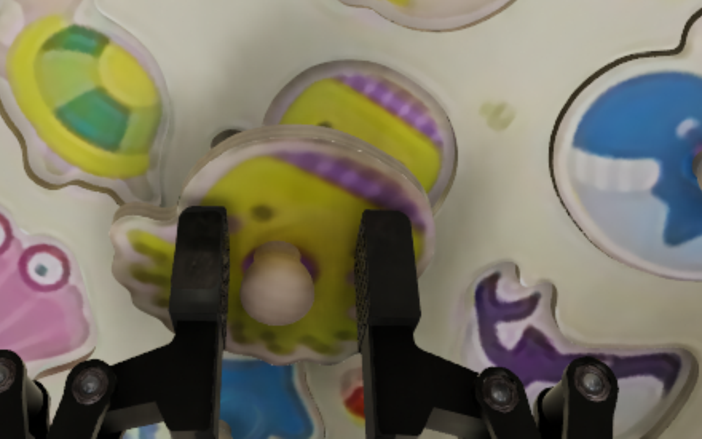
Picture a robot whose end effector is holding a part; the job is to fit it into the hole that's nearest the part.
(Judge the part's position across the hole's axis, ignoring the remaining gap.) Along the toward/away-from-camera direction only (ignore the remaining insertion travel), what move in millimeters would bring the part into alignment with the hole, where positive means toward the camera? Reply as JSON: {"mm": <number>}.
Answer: {"mm": -4}
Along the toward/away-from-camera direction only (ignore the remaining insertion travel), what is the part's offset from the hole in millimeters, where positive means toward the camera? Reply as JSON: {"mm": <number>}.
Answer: {"mm": 4}
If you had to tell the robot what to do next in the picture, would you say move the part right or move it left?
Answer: I'd say move it right.
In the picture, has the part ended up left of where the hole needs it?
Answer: Yes
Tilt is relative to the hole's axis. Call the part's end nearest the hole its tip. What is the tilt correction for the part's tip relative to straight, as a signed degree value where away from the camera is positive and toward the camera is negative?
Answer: +18.3°
